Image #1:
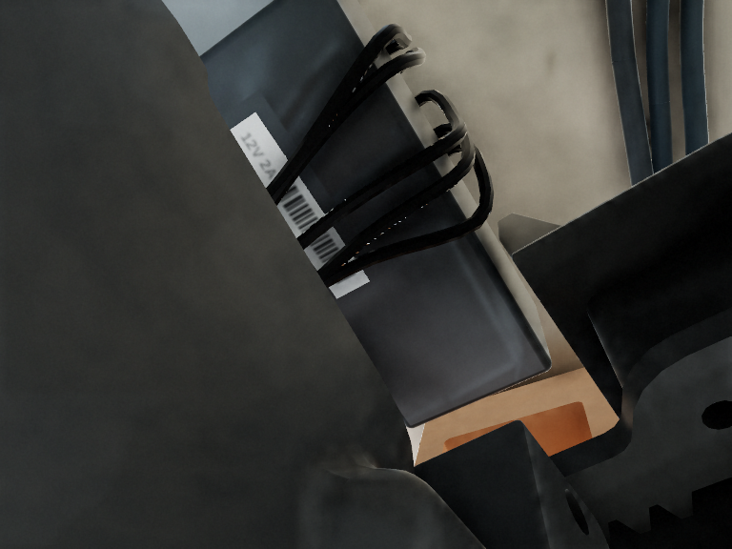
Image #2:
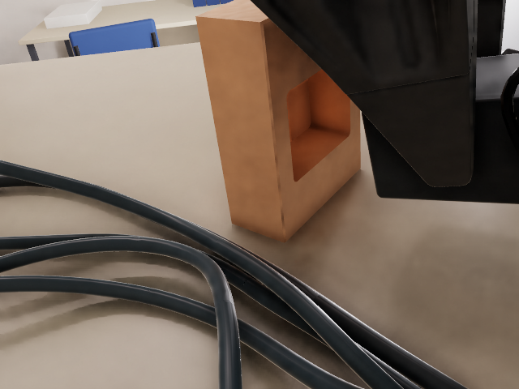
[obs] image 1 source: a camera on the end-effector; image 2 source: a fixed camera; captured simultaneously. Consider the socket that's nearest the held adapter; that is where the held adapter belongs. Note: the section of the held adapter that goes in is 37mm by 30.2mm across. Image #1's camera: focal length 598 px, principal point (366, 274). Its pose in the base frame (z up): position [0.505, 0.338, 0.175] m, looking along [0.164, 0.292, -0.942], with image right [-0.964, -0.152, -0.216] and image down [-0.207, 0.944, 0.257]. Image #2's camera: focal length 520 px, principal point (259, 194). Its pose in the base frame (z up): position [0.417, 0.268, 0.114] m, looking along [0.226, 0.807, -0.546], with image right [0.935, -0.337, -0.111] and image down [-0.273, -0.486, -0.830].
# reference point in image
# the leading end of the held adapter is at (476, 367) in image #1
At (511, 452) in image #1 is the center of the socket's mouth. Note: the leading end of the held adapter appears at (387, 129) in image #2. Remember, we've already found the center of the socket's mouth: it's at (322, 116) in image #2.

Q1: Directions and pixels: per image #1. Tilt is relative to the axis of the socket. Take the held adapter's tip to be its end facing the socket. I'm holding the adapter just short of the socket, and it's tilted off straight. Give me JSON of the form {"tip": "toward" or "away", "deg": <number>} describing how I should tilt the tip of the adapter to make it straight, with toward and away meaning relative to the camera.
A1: {"tip": "toward", "deg": 9}
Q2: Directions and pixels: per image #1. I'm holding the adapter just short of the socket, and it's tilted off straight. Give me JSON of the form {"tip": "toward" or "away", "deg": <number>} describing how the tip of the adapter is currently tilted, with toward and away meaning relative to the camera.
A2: {"tip": "away", "deg": 9}
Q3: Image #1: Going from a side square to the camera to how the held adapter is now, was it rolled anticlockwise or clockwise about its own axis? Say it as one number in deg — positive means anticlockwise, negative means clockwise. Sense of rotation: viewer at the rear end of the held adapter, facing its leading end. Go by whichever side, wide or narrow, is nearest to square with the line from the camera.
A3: -15
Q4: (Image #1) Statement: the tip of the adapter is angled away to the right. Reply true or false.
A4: true
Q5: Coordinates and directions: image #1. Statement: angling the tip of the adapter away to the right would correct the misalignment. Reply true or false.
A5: false
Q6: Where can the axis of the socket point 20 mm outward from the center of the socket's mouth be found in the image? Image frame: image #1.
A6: (481, 383)
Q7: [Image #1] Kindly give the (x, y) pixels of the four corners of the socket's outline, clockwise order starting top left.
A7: (444, 439), (582, 400), (601, 469), (431, 511)
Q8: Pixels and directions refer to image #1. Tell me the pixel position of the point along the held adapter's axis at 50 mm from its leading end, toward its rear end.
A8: (366, 198)
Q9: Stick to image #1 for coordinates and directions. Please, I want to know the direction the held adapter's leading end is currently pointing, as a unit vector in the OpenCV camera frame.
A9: [0.54, 0.79, 0.29]
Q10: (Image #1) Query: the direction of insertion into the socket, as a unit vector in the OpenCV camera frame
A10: [0.41, 0.90, 0.15]
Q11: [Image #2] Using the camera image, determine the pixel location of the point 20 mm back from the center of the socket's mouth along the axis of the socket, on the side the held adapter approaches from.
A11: (375, 126)
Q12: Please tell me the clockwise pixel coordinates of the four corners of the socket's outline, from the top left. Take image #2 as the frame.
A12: (286, 93), (349, 51), (350, 134), (294, 184)
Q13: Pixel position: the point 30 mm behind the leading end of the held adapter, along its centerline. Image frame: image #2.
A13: (488, 126)
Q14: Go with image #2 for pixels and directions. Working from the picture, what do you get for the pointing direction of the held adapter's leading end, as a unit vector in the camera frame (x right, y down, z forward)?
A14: [-0.83, -0.04, 0.56]
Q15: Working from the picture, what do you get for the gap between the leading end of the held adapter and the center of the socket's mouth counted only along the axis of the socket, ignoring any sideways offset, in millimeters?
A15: 24.4 mm
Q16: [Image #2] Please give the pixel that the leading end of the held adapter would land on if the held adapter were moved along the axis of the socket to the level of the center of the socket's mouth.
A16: (321, 116)
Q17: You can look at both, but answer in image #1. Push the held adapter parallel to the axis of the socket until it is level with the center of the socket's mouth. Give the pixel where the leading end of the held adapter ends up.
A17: (512, 452)
